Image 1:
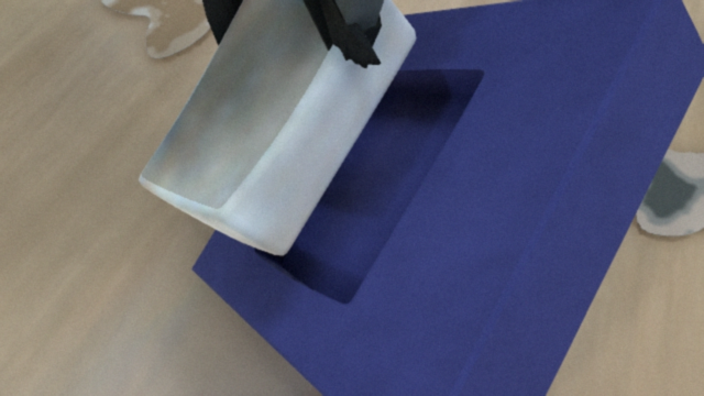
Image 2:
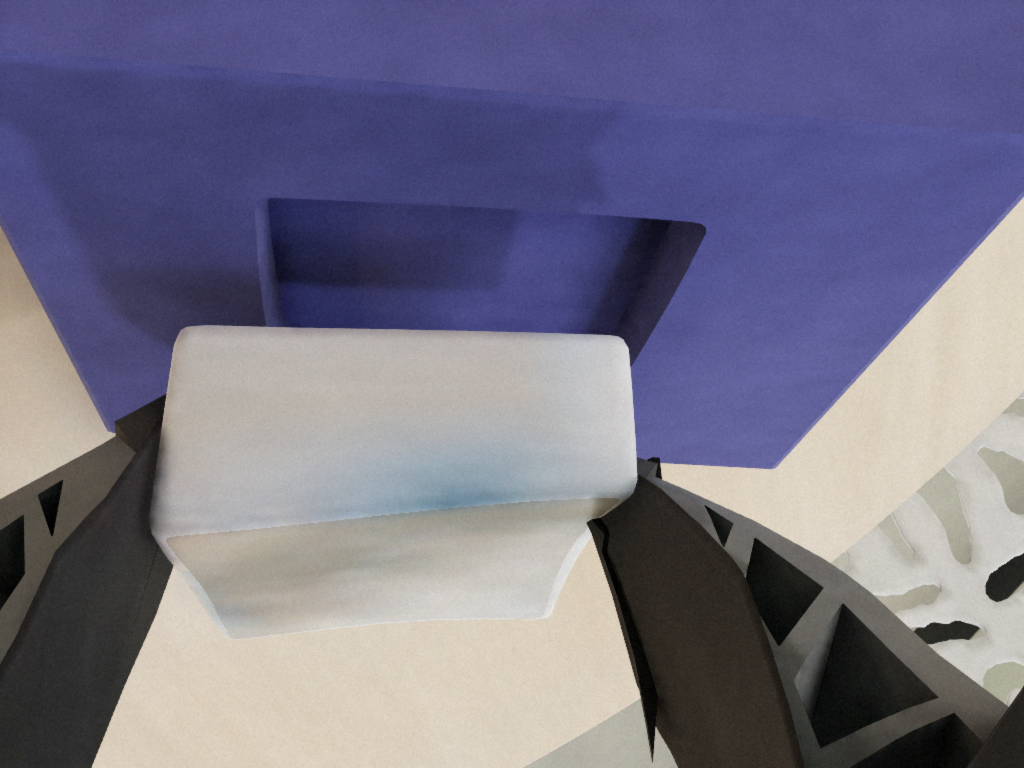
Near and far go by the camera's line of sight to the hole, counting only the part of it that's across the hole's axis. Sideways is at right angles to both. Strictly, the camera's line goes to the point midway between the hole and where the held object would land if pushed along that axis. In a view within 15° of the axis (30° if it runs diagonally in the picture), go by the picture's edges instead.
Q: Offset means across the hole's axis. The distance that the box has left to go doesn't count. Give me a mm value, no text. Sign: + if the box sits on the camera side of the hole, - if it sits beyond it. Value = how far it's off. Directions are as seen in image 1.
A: -7
